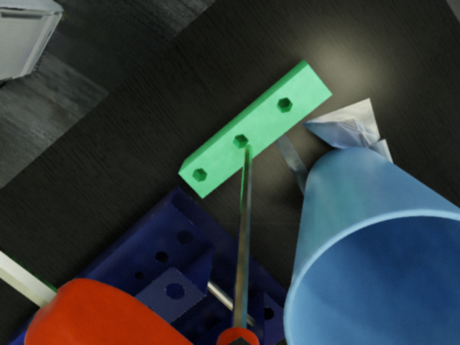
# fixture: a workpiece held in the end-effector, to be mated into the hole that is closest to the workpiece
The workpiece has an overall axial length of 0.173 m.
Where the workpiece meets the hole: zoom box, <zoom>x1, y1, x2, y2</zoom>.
<zoom>190, 100, 290, 200</zoom>
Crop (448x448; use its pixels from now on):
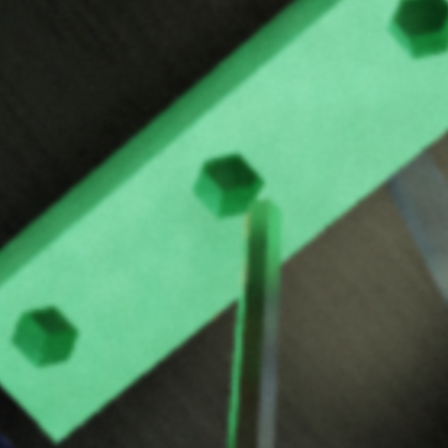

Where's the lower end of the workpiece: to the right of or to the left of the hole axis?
Right

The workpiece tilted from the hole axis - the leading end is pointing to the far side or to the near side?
Near side

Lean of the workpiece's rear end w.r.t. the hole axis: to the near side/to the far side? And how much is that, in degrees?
5° to the far side

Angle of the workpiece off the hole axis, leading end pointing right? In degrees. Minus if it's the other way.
1

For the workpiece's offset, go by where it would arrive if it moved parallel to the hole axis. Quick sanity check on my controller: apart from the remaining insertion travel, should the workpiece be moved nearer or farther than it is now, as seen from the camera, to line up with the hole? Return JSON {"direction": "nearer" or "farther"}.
{"direction": "farther"}

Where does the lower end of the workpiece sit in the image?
[263, 212]

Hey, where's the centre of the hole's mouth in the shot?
[228, 186]

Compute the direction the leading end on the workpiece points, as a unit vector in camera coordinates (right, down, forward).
[0.09, -0.42, 0.90]

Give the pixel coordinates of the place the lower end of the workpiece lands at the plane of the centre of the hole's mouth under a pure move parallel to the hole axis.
[266, 179]
